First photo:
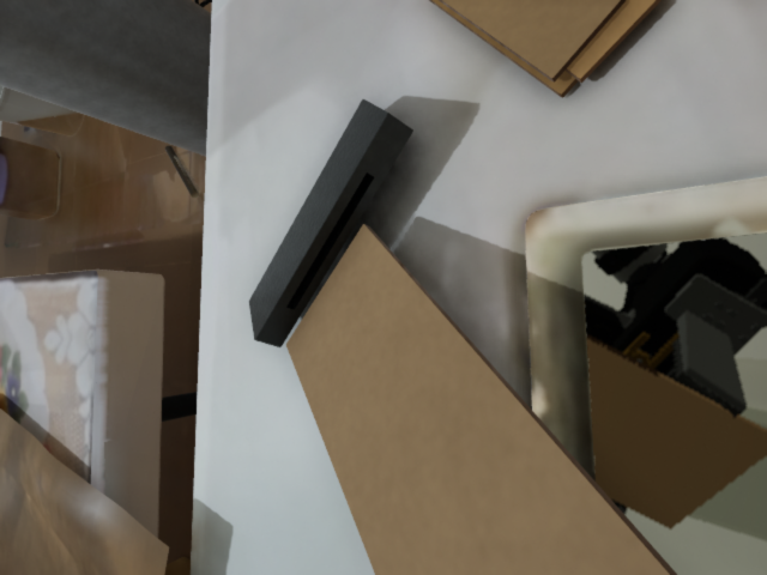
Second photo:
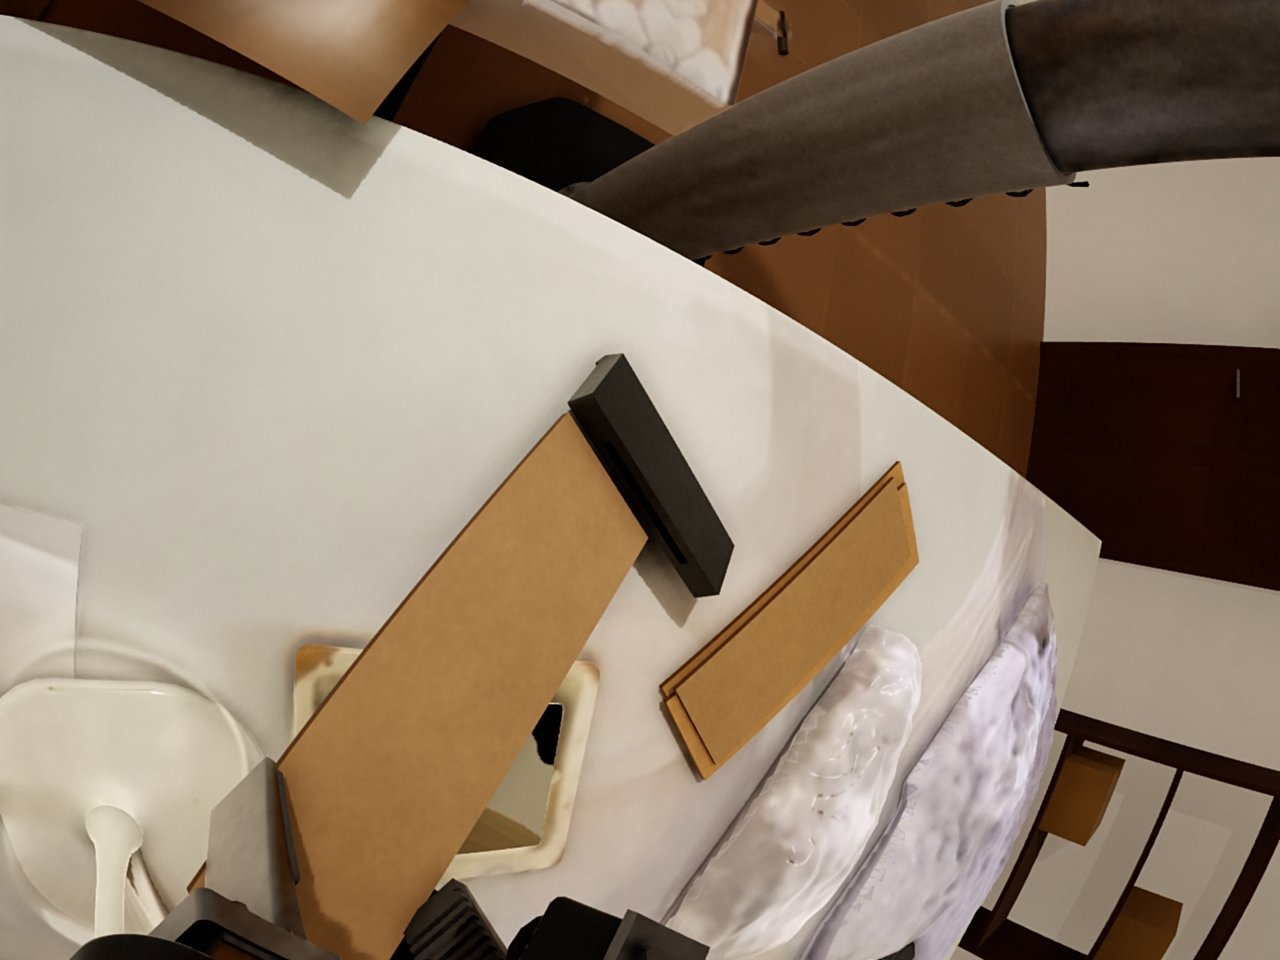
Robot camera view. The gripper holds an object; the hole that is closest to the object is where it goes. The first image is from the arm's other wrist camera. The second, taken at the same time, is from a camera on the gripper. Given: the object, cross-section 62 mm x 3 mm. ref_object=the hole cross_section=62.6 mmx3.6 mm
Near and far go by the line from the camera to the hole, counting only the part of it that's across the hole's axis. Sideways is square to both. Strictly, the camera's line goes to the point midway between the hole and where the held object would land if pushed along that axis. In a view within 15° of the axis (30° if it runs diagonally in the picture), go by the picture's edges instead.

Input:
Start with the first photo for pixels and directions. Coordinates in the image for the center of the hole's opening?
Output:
(328, 245)
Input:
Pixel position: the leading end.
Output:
(325, 287)
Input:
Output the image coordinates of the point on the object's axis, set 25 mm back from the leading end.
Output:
(347, 324)
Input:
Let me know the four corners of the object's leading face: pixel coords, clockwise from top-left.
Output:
(363, 223), (369, 226), (291, 345), (285, 344)
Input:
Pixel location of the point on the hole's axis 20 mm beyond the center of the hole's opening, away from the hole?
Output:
(341, 269)
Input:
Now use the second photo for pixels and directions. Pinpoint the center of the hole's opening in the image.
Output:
(647, 506)
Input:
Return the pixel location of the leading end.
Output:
(607, 478)
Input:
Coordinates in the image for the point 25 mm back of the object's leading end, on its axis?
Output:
(576, 523)
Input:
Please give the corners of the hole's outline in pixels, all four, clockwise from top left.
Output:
(602, 443), (610, 441), (687, 562), (680, 564)
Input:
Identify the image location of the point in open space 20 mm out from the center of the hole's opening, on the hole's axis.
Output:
(630, 542)
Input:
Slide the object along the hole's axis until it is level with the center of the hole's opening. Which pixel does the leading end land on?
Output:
(608, 477)
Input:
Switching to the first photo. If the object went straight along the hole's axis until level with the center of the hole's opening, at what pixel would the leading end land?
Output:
(325, 287)
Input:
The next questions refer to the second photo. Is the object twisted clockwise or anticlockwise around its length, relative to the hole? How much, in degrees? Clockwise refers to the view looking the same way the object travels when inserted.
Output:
1° clockwise
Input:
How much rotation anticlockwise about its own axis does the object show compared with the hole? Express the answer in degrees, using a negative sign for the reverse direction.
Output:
-1
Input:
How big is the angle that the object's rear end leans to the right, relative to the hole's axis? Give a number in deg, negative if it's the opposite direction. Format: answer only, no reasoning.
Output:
-4
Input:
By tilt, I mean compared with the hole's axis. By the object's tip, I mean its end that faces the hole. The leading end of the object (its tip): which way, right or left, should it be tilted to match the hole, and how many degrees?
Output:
Left, 4°
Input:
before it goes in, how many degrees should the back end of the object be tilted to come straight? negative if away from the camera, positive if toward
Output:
+5°
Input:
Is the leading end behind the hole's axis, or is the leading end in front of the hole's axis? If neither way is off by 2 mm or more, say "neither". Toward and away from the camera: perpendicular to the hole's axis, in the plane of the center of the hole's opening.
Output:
in front
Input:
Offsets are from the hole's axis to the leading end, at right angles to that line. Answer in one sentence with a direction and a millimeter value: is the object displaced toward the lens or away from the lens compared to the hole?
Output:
It is displaced 3.7 mm toward the lens.
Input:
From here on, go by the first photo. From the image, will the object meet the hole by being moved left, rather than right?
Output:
No
